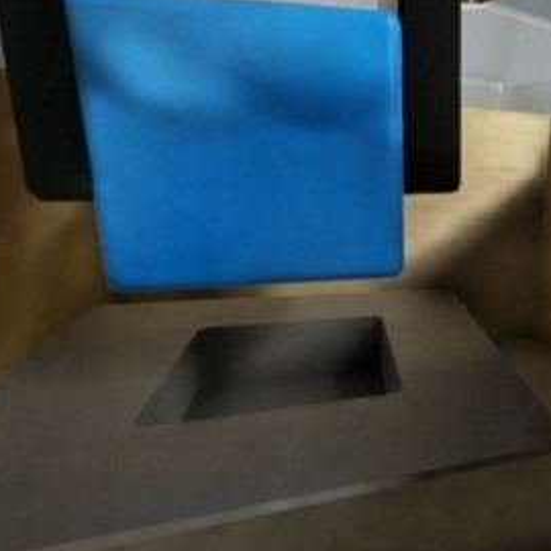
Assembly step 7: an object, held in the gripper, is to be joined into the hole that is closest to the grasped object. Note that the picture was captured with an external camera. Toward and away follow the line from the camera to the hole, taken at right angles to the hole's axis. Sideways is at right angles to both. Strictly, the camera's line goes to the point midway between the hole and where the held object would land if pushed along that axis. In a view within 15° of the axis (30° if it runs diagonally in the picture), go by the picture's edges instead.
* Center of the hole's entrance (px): [290, 356]
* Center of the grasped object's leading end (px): [292, 252]
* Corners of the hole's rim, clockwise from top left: [199, 327], [381, 315], [404, 392], [128, 429]
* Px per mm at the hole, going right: 7.3

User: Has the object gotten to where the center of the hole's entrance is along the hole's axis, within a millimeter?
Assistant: No
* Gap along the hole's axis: 18 mm
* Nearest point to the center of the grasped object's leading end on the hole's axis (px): [291, 244]
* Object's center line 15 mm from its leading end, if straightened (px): [293, 142]
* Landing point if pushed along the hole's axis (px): [291, 372]

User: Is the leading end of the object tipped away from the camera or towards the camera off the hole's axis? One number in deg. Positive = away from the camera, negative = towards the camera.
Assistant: 2

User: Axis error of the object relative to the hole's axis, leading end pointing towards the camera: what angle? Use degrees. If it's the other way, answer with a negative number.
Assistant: -2

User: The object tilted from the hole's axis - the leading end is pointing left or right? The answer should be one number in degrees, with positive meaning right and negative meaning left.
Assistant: 4

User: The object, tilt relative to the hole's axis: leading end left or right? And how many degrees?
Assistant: 4° right

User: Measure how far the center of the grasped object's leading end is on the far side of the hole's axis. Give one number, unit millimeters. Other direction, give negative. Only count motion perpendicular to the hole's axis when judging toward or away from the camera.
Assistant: -5

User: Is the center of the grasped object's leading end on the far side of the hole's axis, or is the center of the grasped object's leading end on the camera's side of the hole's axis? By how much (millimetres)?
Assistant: 5 mm to the camera's side

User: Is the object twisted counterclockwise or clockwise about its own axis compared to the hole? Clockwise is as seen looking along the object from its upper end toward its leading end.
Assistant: Clockwise

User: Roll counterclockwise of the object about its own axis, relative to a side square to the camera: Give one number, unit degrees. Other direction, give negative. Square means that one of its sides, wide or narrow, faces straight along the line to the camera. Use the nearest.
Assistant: -12

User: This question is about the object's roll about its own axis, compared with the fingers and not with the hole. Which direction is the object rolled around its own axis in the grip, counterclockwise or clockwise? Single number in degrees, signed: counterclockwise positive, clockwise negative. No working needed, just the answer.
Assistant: -7
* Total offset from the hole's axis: 5 mm
